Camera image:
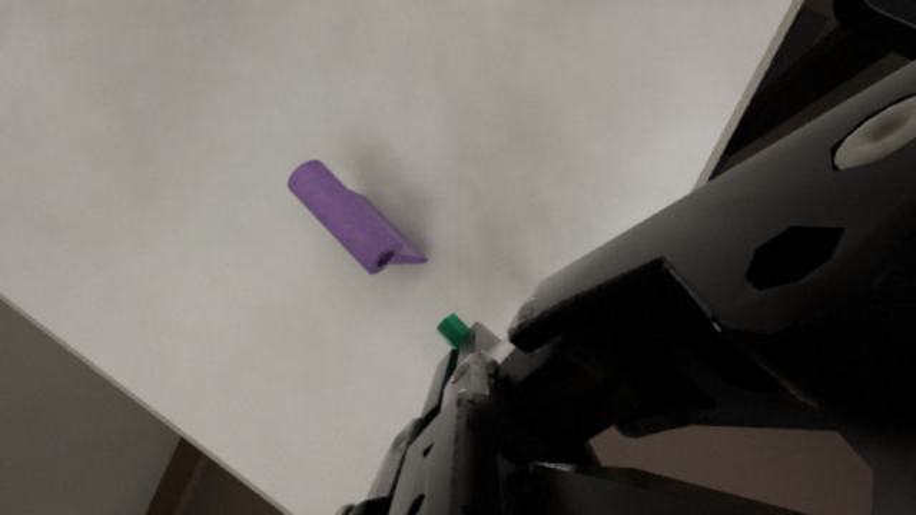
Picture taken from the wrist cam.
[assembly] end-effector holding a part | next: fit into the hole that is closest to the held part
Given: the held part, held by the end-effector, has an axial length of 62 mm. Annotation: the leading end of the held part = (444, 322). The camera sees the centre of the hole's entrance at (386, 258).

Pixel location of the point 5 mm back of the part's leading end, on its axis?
(455, 333)

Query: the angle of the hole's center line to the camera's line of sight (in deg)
72

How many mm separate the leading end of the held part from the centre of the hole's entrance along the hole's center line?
32.0 mm

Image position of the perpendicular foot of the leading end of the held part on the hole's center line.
(448, 322)

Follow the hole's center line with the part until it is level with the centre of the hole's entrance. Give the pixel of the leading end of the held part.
(377, 252)

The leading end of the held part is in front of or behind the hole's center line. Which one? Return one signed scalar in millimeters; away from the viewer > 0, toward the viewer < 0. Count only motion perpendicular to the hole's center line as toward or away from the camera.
-10.8

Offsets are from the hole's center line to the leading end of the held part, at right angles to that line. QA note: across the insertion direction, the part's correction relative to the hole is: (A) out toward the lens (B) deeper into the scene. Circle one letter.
B

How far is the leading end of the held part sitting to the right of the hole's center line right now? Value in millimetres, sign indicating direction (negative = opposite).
-0.7

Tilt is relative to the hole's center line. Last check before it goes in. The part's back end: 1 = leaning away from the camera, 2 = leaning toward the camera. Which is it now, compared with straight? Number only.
2

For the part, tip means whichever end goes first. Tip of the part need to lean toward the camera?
Yes
